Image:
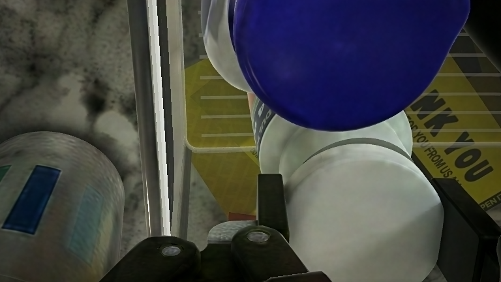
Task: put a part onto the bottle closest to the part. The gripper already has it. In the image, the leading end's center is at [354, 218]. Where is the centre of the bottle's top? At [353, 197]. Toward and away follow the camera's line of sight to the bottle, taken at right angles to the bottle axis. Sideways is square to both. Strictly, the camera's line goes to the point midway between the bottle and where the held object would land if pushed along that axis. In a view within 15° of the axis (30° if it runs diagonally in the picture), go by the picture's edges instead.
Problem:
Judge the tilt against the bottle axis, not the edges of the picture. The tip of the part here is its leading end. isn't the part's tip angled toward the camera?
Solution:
no
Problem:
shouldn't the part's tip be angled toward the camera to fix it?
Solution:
yes
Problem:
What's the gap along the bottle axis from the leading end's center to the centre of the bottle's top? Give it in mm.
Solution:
7 mm
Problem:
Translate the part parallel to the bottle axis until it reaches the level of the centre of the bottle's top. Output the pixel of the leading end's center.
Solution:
[349, 204]
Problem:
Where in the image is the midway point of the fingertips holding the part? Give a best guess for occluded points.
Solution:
[351, 203]
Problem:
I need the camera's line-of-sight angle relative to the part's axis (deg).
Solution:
28 degrees
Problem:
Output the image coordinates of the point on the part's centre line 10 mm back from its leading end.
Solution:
[360, 235]
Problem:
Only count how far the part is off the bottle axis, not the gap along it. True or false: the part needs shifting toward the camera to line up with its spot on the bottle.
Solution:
True
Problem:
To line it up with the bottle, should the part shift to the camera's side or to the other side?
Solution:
the camera's side
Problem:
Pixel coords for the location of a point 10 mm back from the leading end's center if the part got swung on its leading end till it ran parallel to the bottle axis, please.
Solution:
[363, 241]
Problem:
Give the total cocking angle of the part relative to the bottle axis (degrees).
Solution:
12 degrees
